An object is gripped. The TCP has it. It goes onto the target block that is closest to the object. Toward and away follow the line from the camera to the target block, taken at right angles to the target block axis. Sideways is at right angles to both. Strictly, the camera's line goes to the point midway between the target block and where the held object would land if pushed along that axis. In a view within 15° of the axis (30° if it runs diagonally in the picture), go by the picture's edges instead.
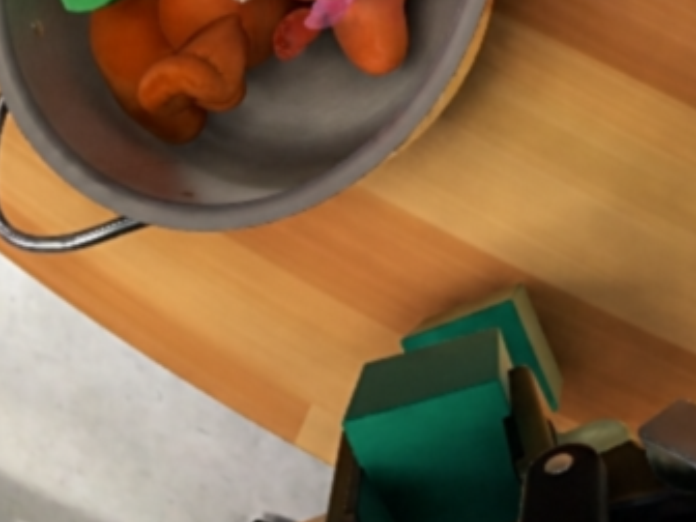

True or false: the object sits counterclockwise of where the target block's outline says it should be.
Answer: False.
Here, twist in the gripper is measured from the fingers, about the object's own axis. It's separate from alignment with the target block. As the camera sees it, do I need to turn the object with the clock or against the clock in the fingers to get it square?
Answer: against
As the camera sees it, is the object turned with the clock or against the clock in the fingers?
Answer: with
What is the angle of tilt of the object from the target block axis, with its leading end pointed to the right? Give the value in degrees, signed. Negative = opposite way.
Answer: -10
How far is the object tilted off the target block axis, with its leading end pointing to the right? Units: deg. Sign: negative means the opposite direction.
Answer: -10
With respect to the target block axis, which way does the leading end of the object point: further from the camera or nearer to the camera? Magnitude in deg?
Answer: 4° nearer
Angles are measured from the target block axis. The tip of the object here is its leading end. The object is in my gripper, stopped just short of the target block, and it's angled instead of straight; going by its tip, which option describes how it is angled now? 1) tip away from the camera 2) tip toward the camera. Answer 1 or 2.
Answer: 2
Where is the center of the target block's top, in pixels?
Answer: [478, 377]
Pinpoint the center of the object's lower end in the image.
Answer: [453, 407]
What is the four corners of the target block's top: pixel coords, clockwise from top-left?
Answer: [399, 340], [512, 299], [559, 412], [446, 450]
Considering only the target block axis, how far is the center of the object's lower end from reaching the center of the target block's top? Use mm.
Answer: 27.1 mm
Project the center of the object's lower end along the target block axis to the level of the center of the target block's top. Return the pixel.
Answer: [471, 375]
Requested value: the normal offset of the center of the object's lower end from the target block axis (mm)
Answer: 1.6
